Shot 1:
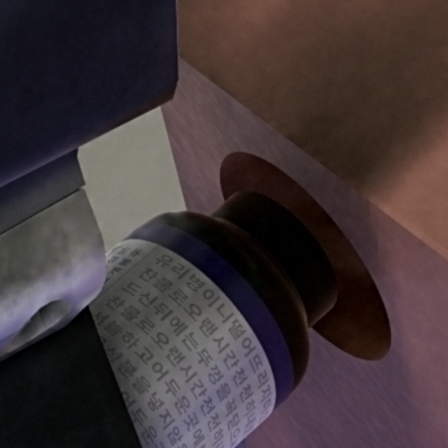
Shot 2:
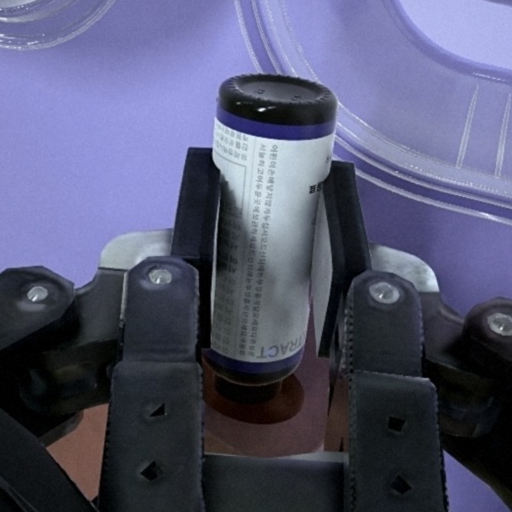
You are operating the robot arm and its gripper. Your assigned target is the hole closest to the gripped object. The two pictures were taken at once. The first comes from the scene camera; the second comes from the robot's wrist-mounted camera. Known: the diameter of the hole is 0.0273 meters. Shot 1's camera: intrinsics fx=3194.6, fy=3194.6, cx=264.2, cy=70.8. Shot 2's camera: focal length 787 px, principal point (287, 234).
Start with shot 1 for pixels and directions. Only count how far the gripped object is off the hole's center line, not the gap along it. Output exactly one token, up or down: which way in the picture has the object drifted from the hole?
up

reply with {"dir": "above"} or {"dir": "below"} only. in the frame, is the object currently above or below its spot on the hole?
{"dir": "above"}

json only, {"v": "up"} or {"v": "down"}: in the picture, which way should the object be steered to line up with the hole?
{"v": "down"}

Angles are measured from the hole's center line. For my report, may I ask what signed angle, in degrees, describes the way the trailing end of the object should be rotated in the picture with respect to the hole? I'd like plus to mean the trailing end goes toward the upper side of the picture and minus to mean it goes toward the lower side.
+3°

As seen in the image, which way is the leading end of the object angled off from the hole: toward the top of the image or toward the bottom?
top

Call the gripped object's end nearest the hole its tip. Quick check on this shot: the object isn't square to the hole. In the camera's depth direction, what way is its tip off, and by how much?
Away from the camera, 8°

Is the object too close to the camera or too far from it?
Too close

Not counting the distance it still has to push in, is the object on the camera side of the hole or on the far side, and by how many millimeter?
On the camera side, 1.7 mm.

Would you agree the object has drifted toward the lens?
Yes
